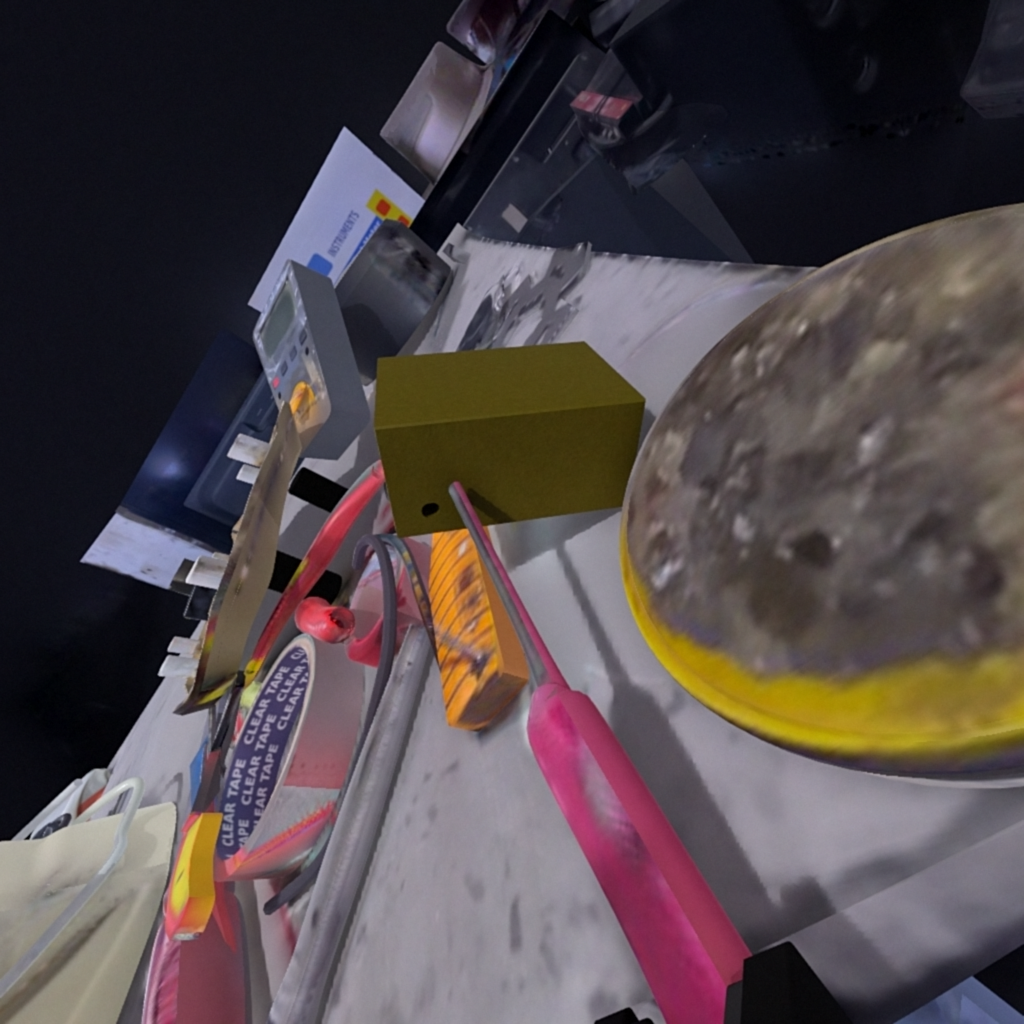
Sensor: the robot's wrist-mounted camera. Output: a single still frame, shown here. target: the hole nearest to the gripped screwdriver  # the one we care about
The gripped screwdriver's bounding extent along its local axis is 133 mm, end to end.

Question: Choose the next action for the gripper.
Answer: Swing the gripped screwdriver's back end 14° left and 13° towards the camera, pivoting on its leading end. Move the gripped screwdriver 7.1 mm left and 7.5 mm away from the camera. Then push it straight in.
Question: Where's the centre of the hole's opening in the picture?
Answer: (430, 510)
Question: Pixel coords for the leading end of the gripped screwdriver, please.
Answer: (454, 487)
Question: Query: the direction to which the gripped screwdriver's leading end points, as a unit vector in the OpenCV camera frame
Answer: [-0.43, -0.69, 0.57]
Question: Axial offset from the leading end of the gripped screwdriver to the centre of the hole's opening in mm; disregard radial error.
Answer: 1.7 mm
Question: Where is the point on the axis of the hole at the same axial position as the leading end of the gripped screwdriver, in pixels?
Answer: (431, 514)
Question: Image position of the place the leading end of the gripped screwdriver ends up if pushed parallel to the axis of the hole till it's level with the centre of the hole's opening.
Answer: (453, 483)
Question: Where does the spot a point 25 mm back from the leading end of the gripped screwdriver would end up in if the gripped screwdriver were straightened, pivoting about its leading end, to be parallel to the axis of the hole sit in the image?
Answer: (466, 549)
